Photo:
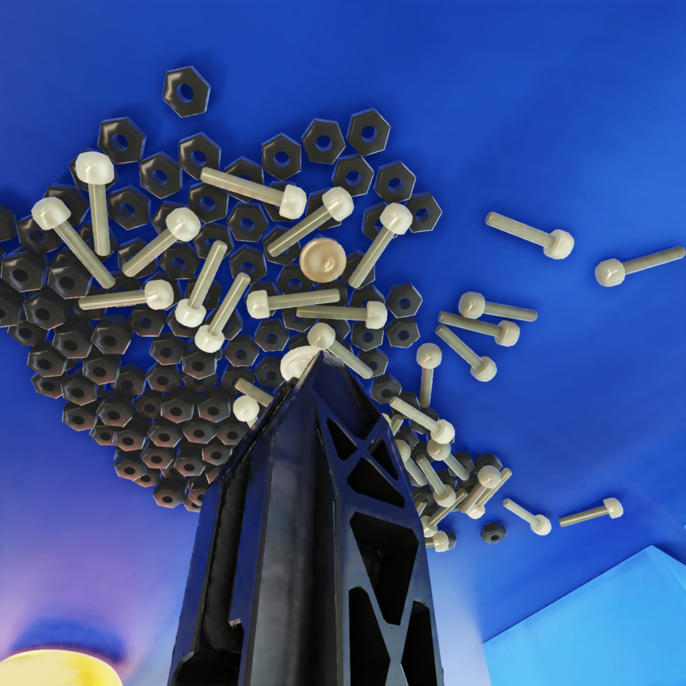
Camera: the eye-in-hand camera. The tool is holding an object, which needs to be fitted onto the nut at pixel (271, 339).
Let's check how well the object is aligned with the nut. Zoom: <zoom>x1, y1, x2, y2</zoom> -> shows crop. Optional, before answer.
<zoom>180, 240, 380, 440</zoom>
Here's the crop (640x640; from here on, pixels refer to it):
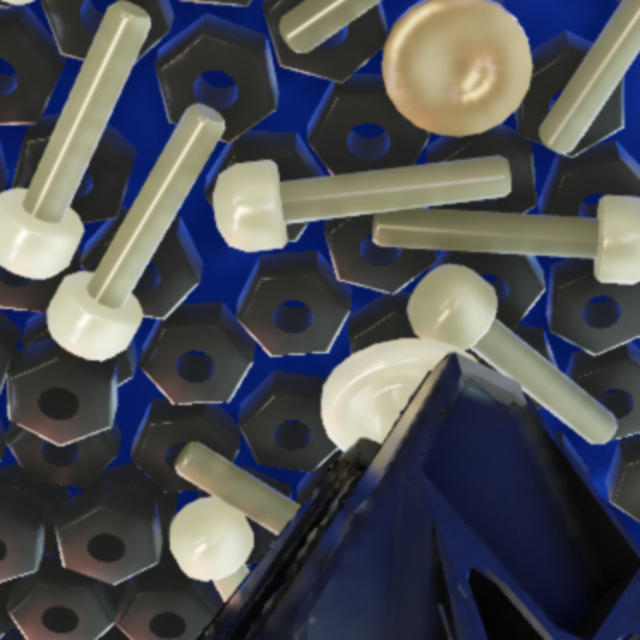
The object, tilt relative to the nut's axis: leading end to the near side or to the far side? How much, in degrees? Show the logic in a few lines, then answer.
If it were straight, the object would be seen about 36° from end-on
It's seen about 50° from end-on
Its back end leans 50 - 36 = 14° to the far side, so its leading end points to the near side
So: near side, 14 degrees
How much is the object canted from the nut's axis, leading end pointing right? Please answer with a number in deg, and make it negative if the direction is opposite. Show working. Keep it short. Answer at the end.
Leading end at (405, 395)
10 mm back along its center line: (420, 512)
If it were straight, that would be at (407, 486)
The difference has a component of 14.9 px right
At about 15.59 px/mm, that's 14.9 / 15.59 = 1.0 mm
Its back end leans asin(1.0 / 10) = 6° that way, so its leading end points left
So: -6
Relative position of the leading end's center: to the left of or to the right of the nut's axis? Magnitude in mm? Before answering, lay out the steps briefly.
Leading end at (405, 395), nut at (293, 316)
Gap along the axis ≈ 10.3 mm
Pushed straight on, it lands at (404, 314)
Its miss has a component of 110.7 px right
Scale that way ≈ 13.57 px/mm
Offset = 110.7 / 13.57 = 8.2 mm
So: right, 8.2 mm
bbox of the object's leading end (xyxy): [321, 338, 487, 447]
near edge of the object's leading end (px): (412, 338)
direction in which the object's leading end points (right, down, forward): [-0.14, -0.73, 0.67]
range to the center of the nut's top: 11.8 cm
